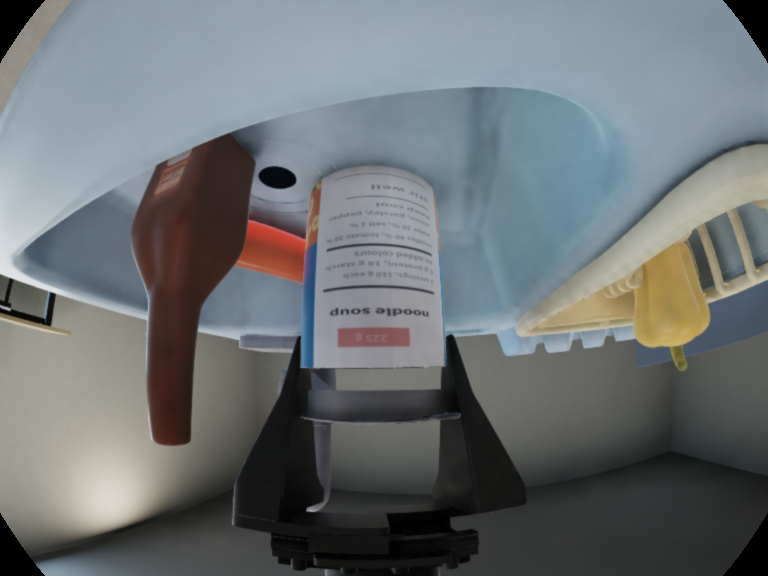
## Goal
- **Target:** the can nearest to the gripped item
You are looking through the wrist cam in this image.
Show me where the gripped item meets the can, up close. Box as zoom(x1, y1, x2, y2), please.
zoom(240, 250, 500, 510)
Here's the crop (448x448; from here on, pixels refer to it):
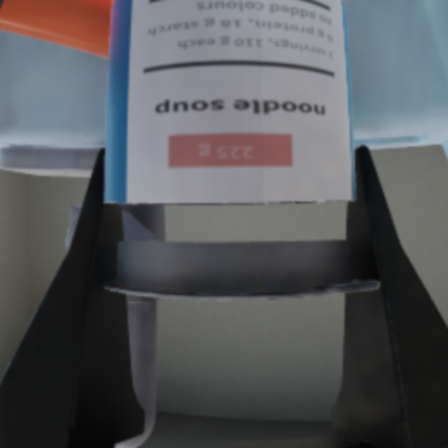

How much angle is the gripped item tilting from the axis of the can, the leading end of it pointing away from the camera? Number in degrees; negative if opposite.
5

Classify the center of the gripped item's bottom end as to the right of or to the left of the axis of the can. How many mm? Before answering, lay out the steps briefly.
Leading end at (234, 243), can at (230, 203)
Gap along the axis ≈ 10.4 mm
Pushed straight in, it lands at (233, 204)
Its miss has a component of 3.3 px to the right
Scale that way ≈ 3.95 px/mm
Offset = 3.3 / 3.95 = 0.8 mm
Answer: Right, 0.8 mm

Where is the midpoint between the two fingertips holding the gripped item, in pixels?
(237, 158)

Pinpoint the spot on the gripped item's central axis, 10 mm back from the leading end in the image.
(234, 282)

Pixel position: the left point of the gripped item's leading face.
(120, 242)

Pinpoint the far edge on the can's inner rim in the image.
(230, 204)

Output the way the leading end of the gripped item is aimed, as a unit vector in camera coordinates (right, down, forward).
[-0.02, -0.94, 0.35]

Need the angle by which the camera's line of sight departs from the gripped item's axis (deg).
89°

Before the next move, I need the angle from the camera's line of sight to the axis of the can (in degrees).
90°

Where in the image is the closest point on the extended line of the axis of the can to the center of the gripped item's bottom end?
(230, 245)

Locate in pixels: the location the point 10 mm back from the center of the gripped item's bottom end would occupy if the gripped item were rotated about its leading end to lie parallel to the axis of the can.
(234, 281)
